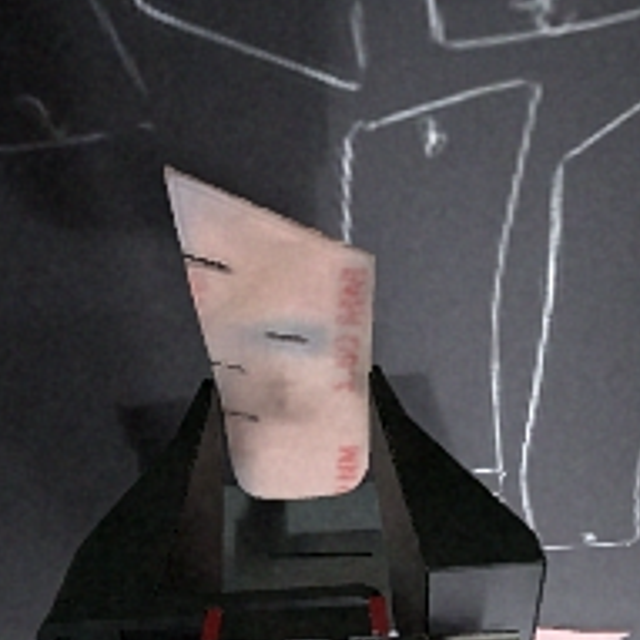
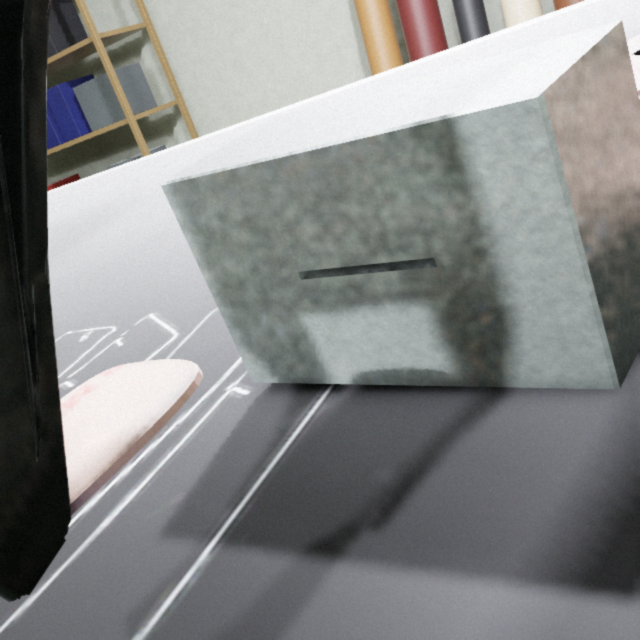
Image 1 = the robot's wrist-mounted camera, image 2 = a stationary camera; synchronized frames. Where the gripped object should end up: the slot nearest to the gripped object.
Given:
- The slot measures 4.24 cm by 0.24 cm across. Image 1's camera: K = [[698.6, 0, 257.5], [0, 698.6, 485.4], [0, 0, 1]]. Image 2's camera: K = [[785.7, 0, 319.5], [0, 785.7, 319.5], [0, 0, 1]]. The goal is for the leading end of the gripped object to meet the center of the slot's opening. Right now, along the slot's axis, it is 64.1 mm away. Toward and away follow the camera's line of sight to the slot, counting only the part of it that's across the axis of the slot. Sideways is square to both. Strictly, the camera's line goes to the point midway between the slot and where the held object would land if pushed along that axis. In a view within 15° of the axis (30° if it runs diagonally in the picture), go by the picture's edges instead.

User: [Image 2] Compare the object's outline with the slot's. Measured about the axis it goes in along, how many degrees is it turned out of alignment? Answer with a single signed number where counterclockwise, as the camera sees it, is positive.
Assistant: +4 degrees
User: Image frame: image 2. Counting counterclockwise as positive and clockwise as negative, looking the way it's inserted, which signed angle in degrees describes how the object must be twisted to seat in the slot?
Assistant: -4°
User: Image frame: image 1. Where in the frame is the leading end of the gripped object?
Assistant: (307, 495)
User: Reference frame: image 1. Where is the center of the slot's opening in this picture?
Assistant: (319, 555)
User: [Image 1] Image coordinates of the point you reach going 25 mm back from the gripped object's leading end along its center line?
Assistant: (296, 442)
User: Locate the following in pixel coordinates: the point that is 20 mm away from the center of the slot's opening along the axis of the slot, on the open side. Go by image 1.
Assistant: (313, 529)
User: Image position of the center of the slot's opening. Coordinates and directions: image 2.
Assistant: (362, 269)
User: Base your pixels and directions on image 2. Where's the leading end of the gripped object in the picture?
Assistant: (154, 363)
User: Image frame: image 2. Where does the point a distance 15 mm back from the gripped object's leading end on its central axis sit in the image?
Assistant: (101, 414)
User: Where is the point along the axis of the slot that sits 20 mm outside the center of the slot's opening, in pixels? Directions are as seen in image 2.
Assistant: (319, 309)
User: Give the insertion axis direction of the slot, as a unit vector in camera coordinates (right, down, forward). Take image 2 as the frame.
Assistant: [0.54, -0.51, 0.67]
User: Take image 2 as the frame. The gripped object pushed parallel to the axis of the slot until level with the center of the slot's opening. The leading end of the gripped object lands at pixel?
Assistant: (332, 219)
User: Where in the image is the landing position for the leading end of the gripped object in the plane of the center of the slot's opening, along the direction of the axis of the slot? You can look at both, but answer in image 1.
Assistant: (326, 586)
